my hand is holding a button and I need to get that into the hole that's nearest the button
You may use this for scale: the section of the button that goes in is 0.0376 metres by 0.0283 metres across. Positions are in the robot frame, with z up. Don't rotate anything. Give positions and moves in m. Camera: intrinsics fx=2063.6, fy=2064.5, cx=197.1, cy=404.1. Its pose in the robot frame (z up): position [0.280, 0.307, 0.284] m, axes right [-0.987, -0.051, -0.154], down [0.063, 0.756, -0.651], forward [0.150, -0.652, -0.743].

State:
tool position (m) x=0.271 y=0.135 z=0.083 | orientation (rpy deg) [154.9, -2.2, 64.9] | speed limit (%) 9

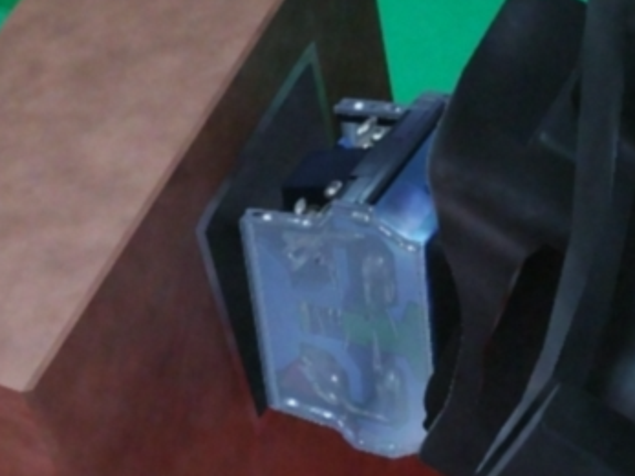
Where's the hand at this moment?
x=0.271 y=0.135 z=0.083
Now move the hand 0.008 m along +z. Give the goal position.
x=0.271 y=0.135 z=0.091
